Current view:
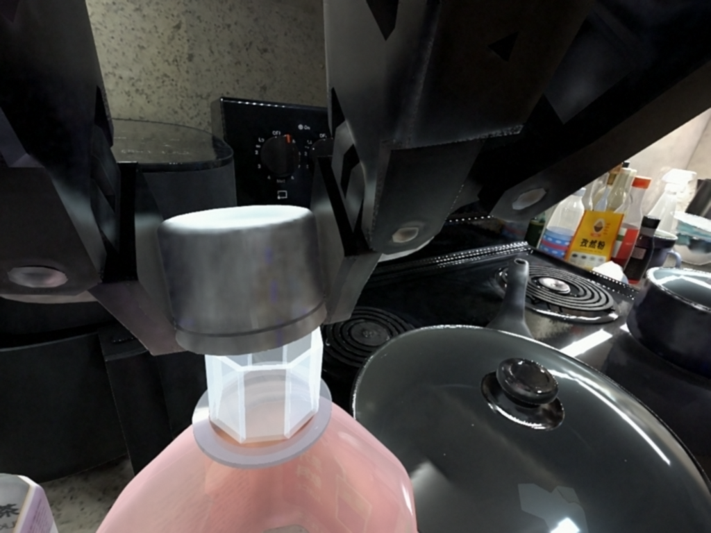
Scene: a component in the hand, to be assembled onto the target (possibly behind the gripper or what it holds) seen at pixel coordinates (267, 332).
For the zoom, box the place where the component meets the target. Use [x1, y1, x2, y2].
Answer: [110, 170, 350, 410]
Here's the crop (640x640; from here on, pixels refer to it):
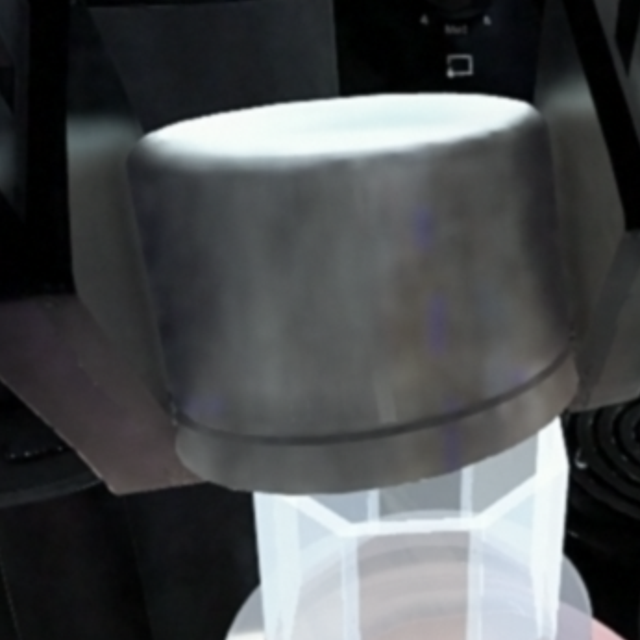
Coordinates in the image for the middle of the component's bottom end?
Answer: x=388, y=399
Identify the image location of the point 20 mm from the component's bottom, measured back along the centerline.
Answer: x=354, y=162
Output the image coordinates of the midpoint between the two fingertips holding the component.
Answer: x=380, y=342
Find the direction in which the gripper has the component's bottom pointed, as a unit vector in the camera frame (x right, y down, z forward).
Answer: [0.05, 0.95, 0.30]
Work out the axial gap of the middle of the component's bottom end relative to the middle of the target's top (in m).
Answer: 0.004 m
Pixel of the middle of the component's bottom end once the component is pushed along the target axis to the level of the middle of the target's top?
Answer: x=389, y=438
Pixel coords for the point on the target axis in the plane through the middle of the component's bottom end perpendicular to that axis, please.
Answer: x=418, y=394
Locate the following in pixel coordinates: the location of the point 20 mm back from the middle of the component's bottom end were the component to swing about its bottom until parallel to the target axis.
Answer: x=384, y=171
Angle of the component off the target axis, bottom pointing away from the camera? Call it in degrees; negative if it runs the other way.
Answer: -8
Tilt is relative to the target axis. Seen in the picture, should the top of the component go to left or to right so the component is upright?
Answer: right
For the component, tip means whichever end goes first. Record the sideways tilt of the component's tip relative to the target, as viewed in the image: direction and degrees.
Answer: Right, 6°
